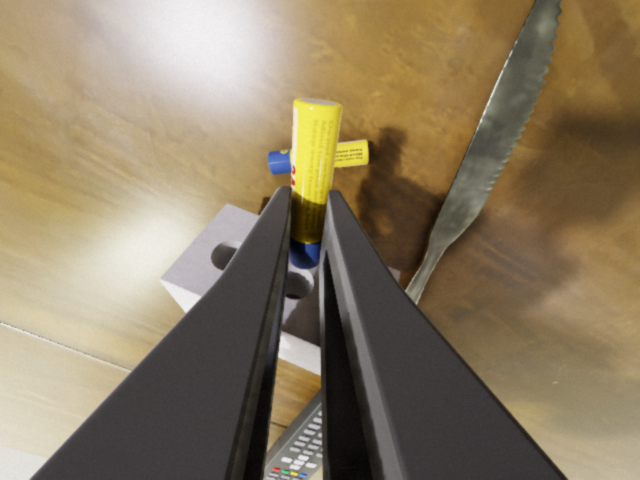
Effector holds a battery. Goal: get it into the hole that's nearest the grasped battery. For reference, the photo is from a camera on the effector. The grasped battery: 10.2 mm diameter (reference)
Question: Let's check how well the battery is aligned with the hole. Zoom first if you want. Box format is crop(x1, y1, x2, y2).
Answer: crop(200, 130, 430, 360)
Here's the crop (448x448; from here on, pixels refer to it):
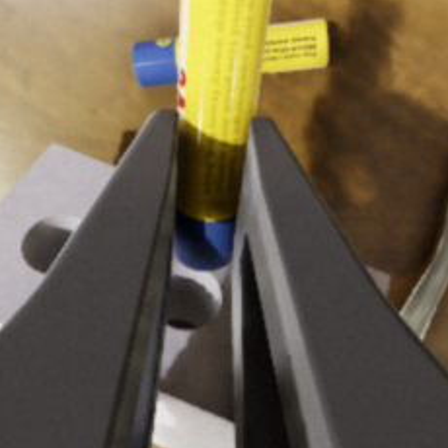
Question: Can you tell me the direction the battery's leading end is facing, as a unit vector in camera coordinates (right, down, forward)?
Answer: [-0.10, 0.80, 0.59]
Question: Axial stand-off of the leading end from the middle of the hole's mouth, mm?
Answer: 14.4 mm
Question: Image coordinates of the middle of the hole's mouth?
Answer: (185, 295)
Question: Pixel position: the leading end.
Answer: (203, 255)
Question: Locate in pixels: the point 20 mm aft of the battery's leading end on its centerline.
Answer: (213, 146)
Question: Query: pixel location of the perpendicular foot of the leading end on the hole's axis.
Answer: (193, 256)
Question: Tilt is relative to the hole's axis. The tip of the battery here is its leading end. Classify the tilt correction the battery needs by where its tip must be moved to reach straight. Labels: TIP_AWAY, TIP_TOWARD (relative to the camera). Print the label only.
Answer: TIP_AWAY
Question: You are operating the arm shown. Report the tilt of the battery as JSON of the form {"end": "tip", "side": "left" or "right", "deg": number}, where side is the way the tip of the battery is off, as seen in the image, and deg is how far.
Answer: {"end": "tip", "side": "right", "deg": 5}
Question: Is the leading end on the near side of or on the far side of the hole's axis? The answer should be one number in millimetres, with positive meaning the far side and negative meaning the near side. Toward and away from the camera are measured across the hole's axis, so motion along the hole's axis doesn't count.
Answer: 0.5
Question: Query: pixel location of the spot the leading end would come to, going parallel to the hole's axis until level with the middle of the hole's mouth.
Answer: (195, 295)
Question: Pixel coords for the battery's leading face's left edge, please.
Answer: (172, 251)
